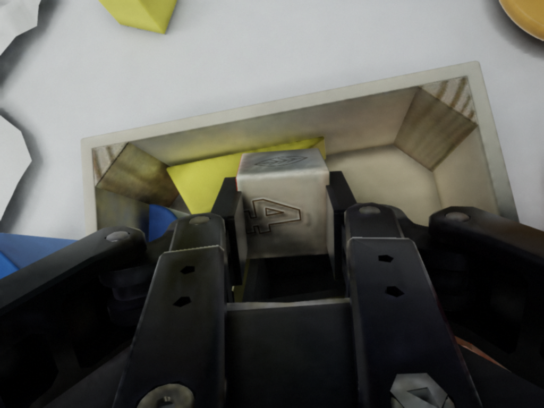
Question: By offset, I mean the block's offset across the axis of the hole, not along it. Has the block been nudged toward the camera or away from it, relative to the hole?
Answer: Away from it
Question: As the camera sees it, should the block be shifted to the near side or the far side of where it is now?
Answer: the near side
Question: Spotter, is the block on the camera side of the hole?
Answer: No
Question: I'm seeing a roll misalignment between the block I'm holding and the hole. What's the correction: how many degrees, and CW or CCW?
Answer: 4° CW
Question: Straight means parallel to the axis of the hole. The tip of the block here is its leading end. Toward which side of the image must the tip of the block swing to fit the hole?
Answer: Right
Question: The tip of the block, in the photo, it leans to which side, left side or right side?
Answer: left
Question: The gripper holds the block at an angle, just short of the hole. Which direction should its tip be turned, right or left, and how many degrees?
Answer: Right, 9 degrees
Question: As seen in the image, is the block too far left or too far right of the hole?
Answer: Too far left
